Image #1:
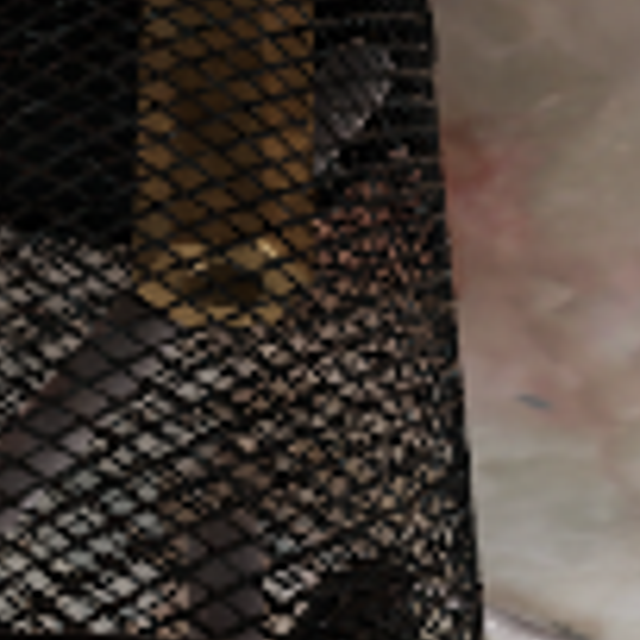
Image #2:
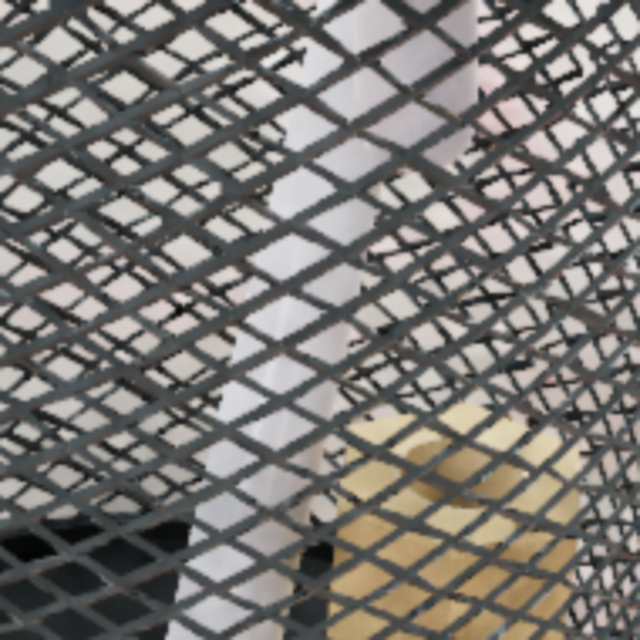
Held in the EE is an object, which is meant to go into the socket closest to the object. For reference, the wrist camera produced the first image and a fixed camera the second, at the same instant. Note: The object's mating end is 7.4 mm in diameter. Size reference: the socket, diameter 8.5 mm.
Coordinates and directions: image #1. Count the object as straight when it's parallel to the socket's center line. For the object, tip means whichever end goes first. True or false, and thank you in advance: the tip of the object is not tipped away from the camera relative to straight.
True
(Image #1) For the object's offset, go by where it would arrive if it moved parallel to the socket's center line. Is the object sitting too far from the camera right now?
Yes
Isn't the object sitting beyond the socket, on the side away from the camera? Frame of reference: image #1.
Yes
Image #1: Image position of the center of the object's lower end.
[223, 506]
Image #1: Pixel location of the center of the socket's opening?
[222, 285]
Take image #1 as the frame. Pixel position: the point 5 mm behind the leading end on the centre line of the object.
[224, 554]
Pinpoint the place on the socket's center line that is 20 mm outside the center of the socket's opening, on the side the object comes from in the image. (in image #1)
[220, 466]
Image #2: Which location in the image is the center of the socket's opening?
[462, 472]
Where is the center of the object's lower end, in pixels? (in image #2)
[417, 168]
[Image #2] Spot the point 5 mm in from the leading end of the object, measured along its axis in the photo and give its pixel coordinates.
[416, 93]
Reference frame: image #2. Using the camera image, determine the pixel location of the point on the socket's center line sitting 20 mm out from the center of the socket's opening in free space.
[493, 206]
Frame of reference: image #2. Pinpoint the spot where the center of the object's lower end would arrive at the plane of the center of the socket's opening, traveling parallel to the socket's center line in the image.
[389, 465]
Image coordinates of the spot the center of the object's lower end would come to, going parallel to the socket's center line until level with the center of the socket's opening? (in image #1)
[226, 310]
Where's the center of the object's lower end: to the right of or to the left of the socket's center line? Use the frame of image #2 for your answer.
Left
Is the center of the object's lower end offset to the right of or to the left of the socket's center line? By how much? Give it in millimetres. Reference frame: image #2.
5.0 mm left
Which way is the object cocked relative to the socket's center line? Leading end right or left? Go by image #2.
Right
